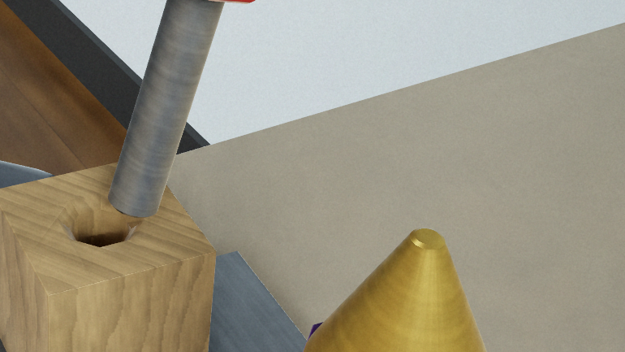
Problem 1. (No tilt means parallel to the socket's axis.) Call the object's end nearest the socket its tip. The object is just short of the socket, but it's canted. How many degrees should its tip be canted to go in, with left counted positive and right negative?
-14°

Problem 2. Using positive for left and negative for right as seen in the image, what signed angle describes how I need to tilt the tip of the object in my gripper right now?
-14°

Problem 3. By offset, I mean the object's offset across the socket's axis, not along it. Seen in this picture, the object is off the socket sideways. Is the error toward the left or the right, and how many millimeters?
Toward the right, 5.2 mm

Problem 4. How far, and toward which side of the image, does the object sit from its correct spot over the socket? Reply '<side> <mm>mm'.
right 5.2mm

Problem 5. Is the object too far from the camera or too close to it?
Too close to the camera, by 6.9 mm.

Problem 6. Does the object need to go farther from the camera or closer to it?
Farther from the camera, by 6.9 mm.

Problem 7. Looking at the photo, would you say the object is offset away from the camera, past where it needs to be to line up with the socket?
No

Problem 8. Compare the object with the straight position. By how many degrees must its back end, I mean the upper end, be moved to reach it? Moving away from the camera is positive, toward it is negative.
-8°

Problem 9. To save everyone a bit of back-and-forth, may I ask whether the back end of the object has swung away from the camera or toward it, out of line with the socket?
Away
